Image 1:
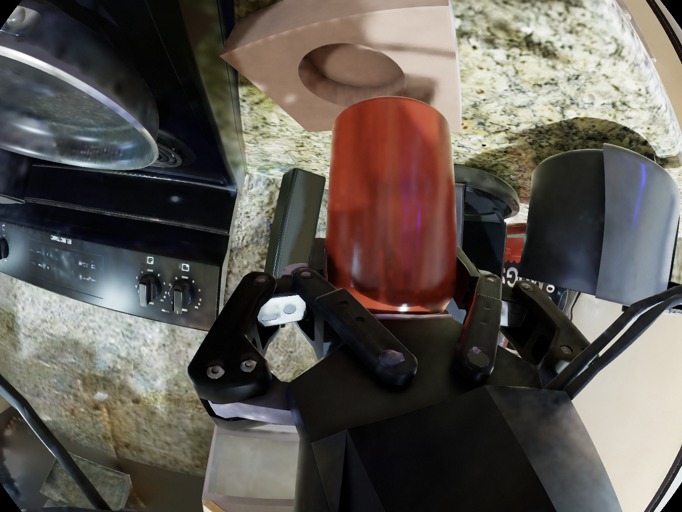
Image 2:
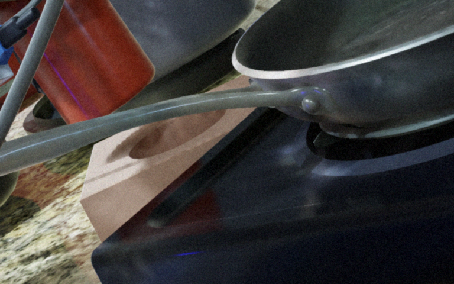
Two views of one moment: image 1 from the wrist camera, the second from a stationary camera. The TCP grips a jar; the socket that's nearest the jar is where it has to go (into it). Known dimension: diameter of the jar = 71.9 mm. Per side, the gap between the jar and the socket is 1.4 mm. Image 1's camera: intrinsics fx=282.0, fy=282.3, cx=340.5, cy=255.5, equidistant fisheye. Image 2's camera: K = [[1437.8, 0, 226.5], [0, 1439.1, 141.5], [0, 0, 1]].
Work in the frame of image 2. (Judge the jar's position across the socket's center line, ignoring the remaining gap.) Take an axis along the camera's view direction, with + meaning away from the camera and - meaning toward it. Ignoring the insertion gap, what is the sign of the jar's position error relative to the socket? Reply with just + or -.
+

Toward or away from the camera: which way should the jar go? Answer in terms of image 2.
Toward the camera

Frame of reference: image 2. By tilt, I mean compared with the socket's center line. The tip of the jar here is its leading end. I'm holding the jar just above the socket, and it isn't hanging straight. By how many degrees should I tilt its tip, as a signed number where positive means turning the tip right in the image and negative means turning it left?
-7°

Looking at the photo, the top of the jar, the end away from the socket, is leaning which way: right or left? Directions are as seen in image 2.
left

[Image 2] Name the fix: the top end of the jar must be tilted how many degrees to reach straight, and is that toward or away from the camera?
2 degrees toward the camera

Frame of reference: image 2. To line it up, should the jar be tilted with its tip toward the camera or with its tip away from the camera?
Tilt it 2° with its tip away from the camera.

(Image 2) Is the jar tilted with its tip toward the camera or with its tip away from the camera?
It's tilted 2° with its tip toward the camera.

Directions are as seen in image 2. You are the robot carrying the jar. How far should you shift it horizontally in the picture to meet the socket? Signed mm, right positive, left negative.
+29.0 mm
